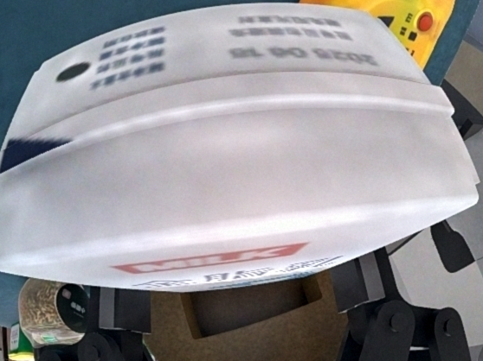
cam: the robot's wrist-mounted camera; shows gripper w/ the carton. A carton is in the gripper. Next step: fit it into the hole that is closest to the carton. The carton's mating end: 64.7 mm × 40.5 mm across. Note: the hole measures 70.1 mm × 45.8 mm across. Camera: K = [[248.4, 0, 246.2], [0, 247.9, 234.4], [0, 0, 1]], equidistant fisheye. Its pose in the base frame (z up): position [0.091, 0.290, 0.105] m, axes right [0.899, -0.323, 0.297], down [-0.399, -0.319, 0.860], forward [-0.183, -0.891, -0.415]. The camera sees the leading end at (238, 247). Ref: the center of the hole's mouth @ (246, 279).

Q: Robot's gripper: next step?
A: Tilt the carton's tail end 12° farther from the camera, pivoting on its leading end. Turn it 11° counterclockwise, as seen from its tail end. Move the carton 3.2 mm right and 15.7 mm closer to the camera. Then push it straight in.
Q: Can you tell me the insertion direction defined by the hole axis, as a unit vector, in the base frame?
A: [-0.34, -0.94, 0.00]
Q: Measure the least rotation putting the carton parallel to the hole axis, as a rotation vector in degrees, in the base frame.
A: [-11, 4, -5]
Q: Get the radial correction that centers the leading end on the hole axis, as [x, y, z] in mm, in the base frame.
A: [-0.6, 0.2, 16.0]
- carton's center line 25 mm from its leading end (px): (235, 236)
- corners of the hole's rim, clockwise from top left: (172, 257), (293, 223), (324, 299), (191, 341)
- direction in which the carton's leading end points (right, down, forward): [0.02, 0.23, 0.97]
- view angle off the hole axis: 15°
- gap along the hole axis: 5.3 mm
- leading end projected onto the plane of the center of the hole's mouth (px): (238, 251)
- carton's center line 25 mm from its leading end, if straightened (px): (236, 224)
